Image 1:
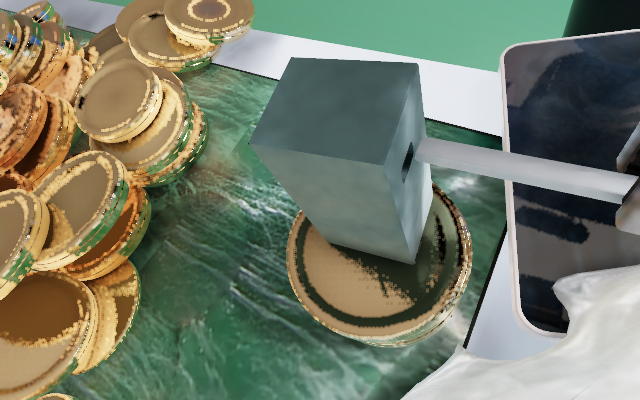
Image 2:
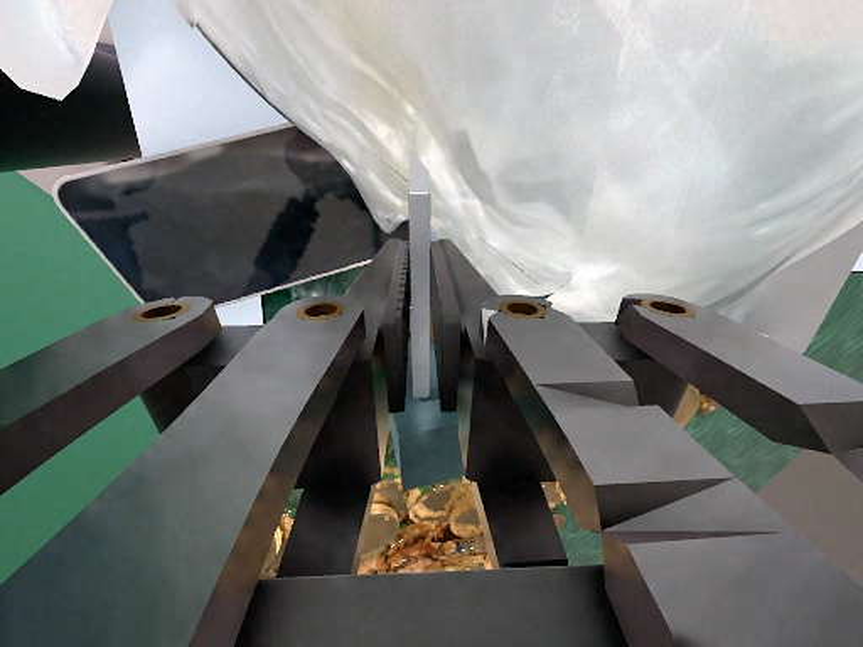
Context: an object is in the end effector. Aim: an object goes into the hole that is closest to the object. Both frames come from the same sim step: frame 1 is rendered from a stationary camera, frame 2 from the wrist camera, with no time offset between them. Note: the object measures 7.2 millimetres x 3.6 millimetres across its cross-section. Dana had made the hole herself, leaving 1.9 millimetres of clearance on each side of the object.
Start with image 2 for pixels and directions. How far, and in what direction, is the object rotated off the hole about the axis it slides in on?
12 degrees clockwise
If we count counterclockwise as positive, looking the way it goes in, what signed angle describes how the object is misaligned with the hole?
-12°
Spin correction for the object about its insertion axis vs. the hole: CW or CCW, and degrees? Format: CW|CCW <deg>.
CCW 12
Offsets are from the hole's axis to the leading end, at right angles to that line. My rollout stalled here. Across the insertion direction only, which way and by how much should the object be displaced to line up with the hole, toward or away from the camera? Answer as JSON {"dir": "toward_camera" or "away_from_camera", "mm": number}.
{"dir": "away_from_camera", "mm": 2.1}
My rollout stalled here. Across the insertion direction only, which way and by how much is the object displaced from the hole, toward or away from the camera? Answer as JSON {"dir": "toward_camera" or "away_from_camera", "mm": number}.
{"dir": "toward_camera", "mm": 2.1}
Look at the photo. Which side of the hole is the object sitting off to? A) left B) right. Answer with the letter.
A
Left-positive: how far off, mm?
4.0 mm
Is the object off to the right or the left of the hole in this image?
The left
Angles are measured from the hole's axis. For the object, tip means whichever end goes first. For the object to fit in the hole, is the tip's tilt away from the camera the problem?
No
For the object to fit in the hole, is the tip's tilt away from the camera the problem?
No
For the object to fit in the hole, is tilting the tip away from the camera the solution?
Yes
